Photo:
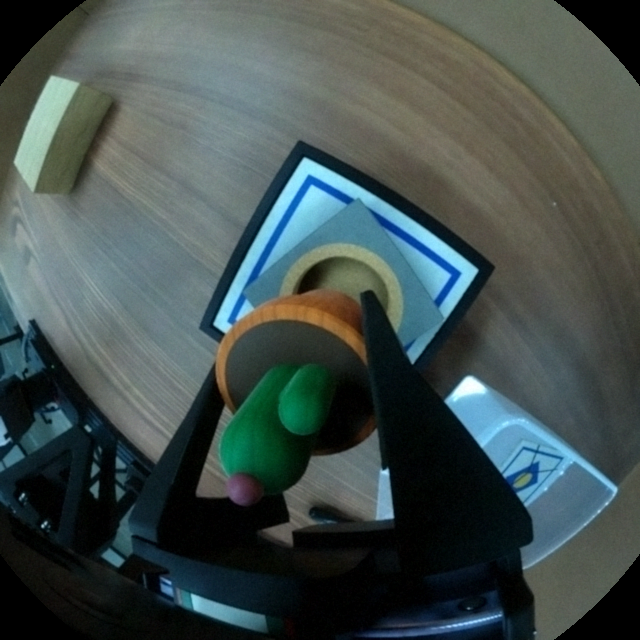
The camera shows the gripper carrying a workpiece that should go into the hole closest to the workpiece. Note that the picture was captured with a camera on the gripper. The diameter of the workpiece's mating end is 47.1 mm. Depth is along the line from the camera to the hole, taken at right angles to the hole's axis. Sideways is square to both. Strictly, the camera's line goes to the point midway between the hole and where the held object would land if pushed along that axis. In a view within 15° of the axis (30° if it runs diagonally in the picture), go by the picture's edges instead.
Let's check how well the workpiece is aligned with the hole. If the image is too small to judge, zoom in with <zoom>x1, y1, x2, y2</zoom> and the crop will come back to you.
<zoom>130, 160, 520, 550</zoom>
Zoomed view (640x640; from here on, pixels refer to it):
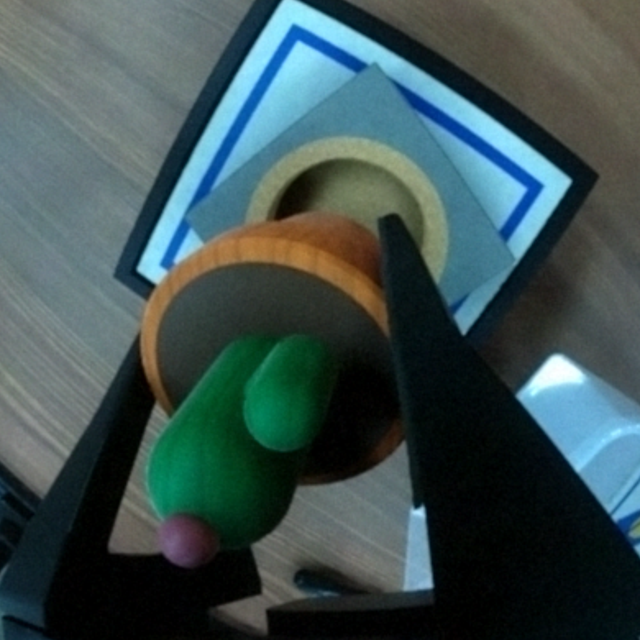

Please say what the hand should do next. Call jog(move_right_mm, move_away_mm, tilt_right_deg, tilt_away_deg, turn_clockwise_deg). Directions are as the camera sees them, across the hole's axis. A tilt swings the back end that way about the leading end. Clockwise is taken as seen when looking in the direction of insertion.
jog(1.4, -13.3, 1, -5, 0)
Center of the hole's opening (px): (344, 241)
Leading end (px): (322, 282)
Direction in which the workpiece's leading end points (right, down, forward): [0.20, -0.31, 0.93]
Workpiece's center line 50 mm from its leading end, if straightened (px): (290, 354)
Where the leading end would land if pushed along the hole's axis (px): (324, 277)
